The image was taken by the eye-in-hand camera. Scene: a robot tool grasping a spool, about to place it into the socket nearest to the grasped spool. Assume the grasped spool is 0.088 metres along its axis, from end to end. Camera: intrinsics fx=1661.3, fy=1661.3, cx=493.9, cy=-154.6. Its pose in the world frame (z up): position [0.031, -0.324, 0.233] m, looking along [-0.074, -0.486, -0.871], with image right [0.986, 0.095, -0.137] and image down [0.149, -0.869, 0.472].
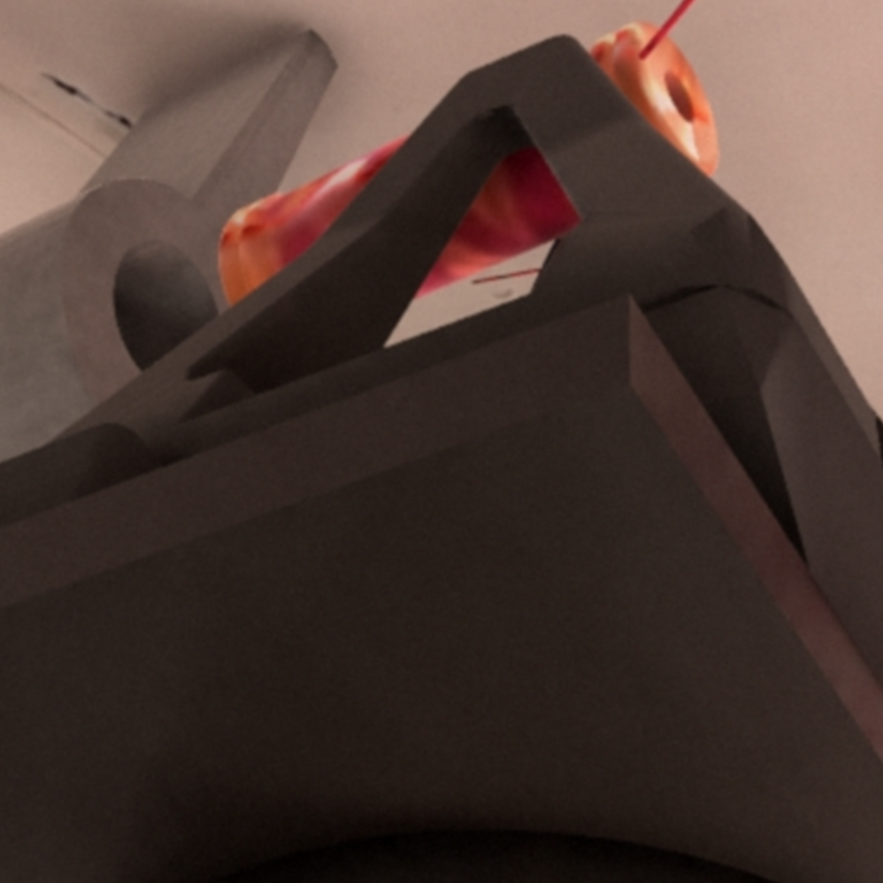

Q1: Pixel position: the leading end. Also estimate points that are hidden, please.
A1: (264, 283)

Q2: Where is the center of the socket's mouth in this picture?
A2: (170, 317)

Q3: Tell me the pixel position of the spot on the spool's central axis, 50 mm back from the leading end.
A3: (606, 128)

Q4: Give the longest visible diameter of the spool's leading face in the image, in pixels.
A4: 156 px

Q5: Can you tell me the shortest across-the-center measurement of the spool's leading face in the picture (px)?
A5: 88 px

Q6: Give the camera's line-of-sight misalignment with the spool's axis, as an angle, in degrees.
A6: 56 degrees

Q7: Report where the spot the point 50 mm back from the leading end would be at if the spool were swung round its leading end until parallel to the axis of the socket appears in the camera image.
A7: (607, 133)

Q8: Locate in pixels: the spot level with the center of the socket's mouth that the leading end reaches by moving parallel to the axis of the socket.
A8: (155, 331)

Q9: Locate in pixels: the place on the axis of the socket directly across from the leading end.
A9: (278, 270)

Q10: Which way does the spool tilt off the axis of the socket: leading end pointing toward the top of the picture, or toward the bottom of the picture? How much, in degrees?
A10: down, 1 degree

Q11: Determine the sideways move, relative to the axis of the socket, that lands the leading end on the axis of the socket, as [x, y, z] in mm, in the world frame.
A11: [0.8, -1.0, -3.6]

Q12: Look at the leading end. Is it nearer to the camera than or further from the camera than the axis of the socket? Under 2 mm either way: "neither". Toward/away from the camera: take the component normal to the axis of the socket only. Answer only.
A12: nearer
